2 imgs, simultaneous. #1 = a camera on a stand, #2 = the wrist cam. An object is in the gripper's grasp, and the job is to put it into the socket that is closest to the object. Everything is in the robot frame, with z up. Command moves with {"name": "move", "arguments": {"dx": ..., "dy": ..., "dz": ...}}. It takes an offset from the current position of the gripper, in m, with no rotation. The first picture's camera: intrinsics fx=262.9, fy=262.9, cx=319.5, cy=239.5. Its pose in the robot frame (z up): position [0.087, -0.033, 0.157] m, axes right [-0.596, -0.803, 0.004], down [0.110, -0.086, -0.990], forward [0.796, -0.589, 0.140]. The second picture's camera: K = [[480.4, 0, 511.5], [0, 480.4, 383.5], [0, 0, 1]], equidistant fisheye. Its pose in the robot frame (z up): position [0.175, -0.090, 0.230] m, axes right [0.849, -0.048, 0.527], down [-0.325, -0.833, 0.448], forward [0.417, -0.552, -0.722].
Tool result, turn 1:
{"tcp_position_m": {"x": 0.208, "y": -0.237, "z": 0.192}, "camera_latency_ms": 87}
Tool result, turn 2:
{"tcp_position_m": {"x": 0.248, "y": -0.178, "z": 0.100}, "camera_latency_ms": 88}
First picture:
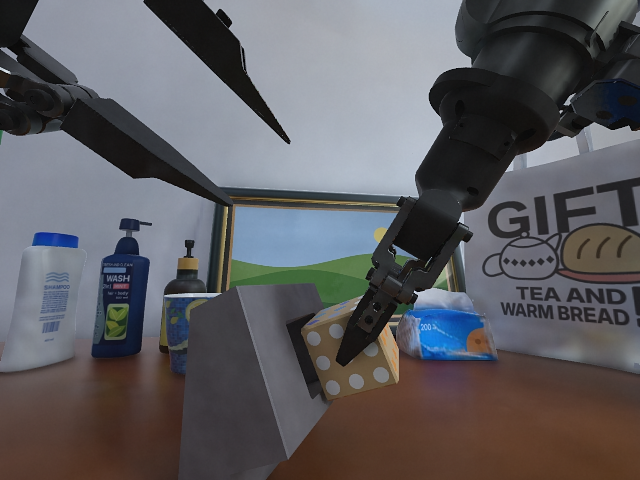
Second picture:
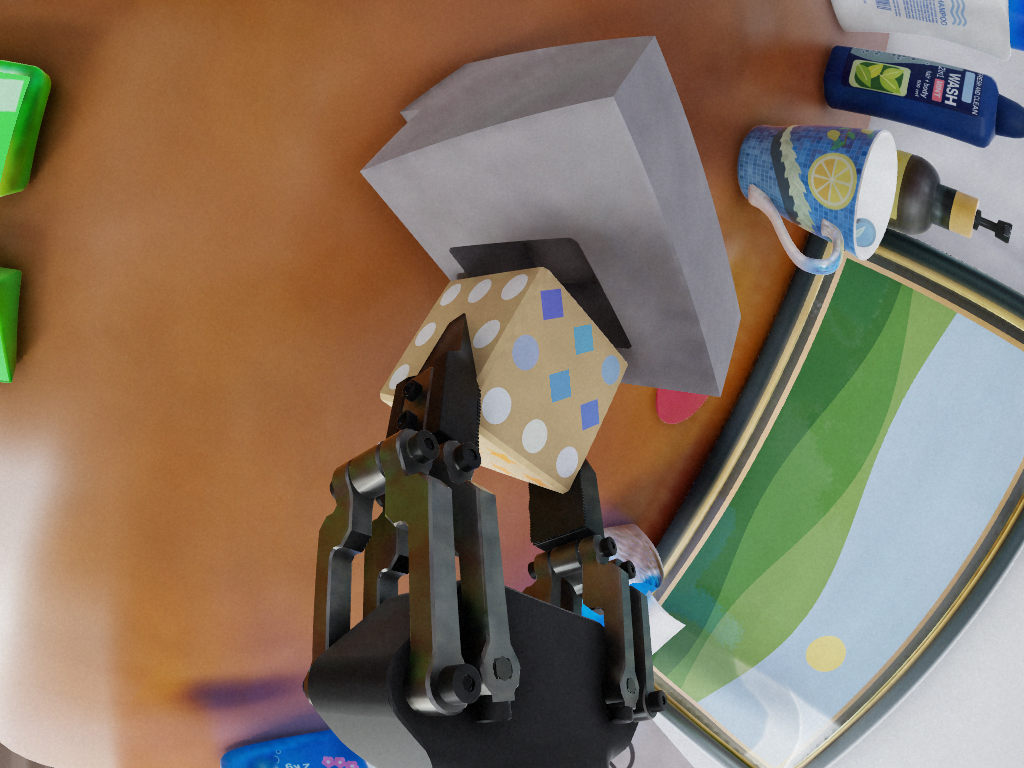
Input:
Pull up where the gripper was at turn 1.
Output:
{"x": 0.208, "y": -0.237, "z": 0.192}
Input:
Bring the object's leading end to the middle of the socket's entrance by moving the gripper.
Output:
{"name": "move", "arguments": {"dx": 0.000, "dy": 0.009, "dz": 0.002}}
